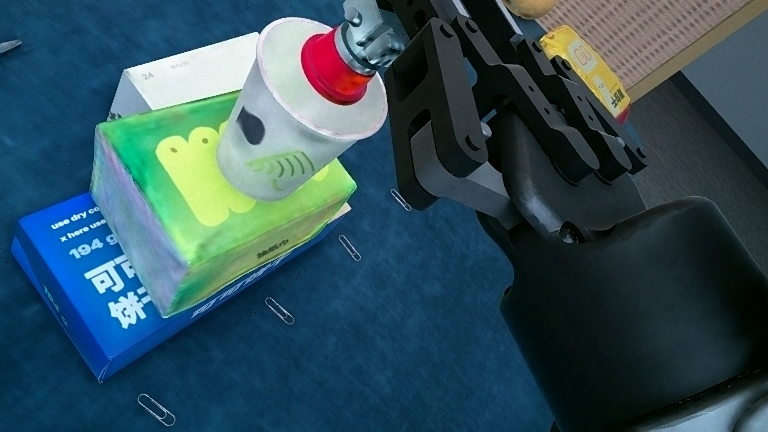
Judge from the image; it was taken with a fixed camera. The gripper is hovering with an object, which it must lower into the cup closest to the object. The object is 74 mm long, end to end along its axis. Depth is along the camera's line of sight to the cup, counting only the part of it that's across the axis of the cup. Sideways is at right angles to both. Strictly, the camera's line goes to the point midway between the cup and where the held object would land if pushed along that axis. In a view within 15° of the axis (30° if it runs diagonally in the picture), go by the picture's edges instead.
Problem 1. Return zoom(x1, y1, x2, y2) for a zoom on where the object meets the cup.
zoom(160, 0, 410, 250)
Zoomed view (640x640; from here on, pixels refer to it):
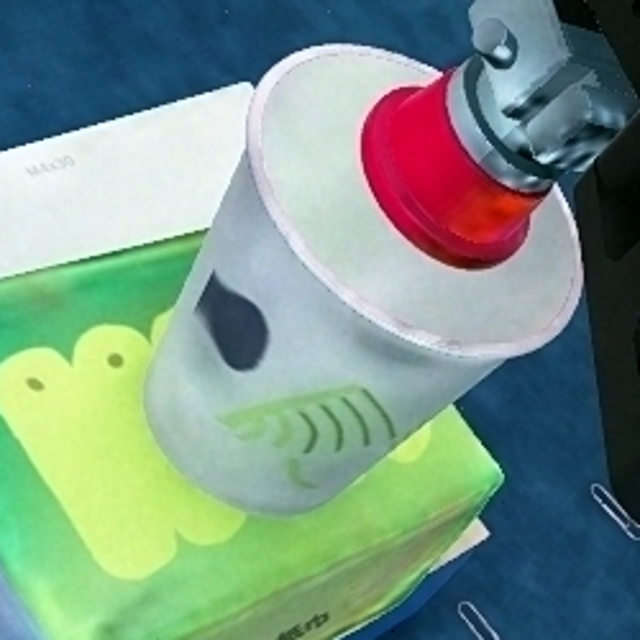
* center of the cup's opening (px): (426, 195)
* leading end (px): (437, 187)
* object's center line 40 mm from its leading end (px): (576, 65)
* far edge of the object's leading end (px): (472, 140)
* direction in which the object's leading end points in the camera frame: [-0.66, 0.36, 0.67]
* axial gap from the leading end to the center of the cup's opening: 7.4 mm
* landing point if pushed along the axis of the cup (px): (418, 211)

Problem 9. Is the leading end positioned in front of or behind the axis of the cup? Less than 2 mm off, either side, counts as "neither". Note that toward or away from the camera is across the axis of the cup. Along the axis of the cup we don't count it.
in front

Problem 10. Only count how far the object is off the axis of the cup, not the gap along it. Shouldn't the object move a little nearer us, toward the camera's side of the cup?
No

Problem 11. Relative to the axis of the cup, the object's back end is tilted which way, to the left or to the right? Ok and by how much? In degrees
right, 9°

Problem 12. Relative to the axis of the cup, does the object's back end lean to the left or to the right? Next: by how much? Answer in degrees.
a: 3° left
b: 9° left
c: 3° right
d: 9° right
d
